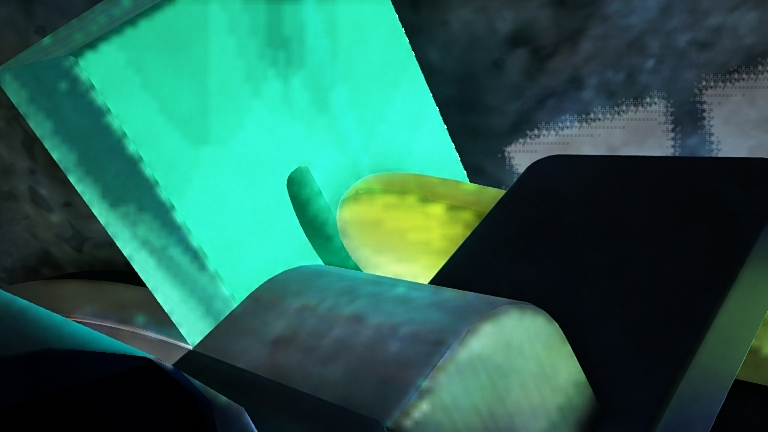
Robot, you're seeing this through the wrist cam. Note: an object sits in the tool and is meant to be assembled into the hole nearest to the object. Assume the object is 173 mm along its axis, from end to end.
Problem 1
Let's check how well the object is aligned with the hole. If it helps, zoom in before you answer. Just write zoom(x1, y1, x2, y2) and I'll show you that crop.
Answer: zoom(160, 60, 510, 410)
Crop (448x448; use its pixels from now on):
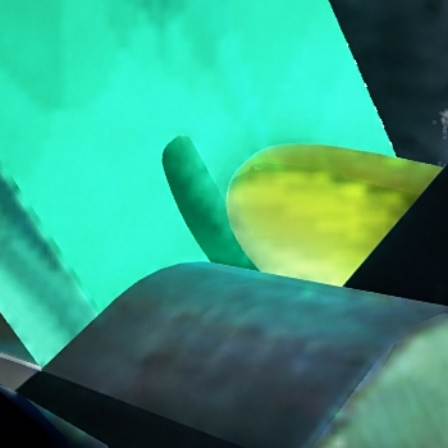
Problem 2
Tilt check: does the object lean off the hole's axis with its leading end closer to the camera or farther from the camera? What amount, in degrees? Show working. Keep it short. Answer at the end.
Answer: Leading end at (249, 229)
10 mm back along its center line: (307, 238)
If it were straight, that would be at (310, 240)
The difference has a component of 3.0 px closer to the camera
At about 7.19 px/mm, that's 3.0 / 7.19 = 0.4 mm
Its tail end leans asin(0.4 / 10) = 2° that way, so its leading end points farther from the camera
Answer: 2 degrees farther
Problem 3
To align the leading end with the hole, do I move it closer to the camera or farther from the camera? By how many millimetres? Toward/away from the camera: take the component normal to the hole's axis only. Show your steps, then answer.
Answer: Leading end at (249, 229), hole at (210, 220)
Gap along the axis ≈ 13.8 mm
Pushed straight in, it lands at (178, 216)
Its miss has a component of 31.8 px closer to the camera
Scale that way ≈ 6.63 px/mm
Offset = 31.8 / 6.63 = 4.8 mm
Answer: 4.8 mm farther
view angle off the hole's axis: 37 degrees
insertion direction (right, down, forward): [-0.65, -0.09, 0.75]
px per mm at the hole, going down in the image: 8.0
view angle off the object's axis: 37 degrees
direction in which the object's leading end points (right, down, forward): [-0.62, -0.07, 0.78]
